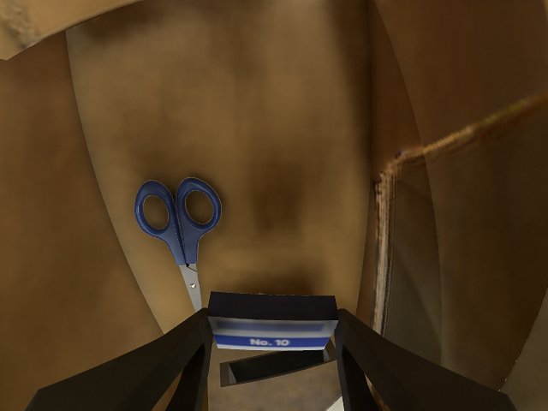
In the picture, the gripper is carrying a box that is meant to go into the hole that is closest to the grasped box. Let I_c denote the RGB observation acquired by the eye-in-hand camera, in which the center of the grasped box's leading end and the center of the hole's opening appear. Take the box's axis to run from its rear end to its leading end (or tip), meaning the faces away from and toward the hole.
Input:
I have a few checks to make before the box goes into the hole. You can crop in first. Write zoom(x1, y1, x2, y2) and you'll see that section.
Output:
zoom(190, 251, 350, 411)
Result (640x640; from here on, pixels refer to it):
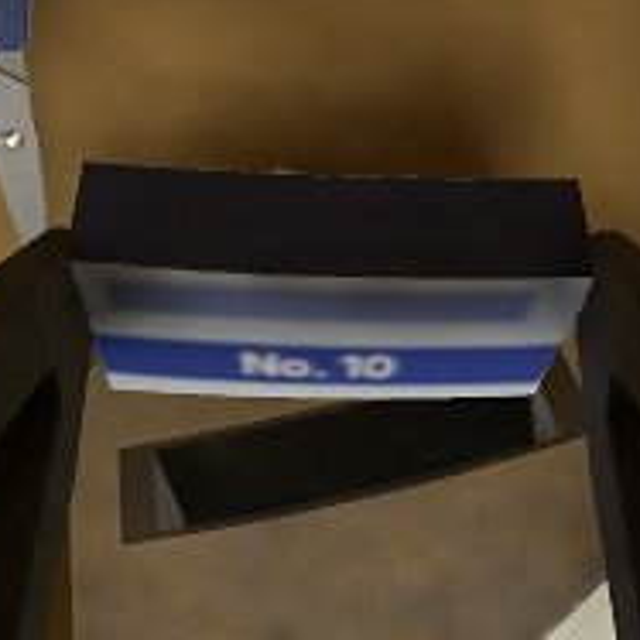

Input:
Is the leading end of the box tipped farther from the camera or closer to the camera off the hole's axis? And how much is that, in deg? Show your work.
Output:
Leading end at (323, 352)
20 mm back along its center line: (331, 261)
If it were straight, that would be at (291, 227)
The difference has a component of 34.4 px closer to the camera
At about 6.03 px/mm, that's 34.4 / 6.03 = 5.7 mm
Its rear end leans asin(5.7 / 20) = 17° that way, so its leading end points farther from the camera
Answer: 17 degrees farther

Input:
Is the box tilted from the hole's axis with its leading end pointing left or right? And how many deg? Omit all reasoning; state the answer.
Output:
9 degrees left

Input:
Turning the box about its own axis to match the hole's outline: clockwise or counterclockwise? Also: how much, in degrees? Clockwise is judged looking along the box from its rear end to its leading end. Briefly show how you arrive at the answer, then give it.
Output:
Across its leading end, its midline runs from (115, 342) to (528, 350)
Matched to the hole, that would run from (114, 376) to (520, 318)
So it's rolled about 11° clockwise
Answer: 11 degrees counterclockwise

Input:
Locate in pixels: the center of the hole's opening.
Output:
(351, 449)

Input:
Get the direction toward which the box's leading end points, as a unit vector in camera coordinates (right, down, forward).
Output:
[-0.05, 0.83, 0.56]

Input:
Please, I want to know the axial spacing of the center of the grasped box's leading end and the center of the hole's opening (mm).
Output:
19.4

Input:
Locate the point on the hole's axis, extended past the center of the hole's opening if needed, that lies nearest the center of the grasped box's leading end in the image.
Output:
(325, 351)

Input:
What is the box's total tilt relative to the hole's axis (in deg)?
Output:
19
